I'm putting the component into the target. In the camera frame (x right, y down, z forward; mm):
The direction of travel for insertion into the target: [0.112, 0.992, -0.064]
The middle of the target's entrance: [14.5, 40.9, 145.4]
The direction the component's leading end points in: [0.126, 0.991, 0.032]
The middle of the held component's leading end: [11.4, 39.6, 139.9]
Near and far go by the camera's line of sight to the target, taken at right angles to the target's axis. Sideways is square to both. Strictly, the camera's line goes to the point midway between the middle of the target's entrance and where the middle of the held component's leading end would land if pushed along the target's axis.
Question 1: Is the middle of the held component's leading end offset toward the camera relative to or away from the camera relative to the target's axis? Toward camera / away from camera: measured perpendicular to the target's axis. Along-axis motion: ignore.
toward
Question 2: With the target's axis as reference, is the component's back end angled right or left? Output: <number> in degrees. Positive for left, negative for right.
0
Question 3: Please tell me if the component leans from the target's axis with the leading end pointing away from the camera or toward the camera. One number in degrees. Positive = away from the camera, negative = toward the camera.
6
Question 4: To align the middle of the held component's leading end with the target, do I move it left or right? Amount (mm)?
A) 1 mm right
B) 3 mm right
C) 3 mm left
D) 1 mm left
B
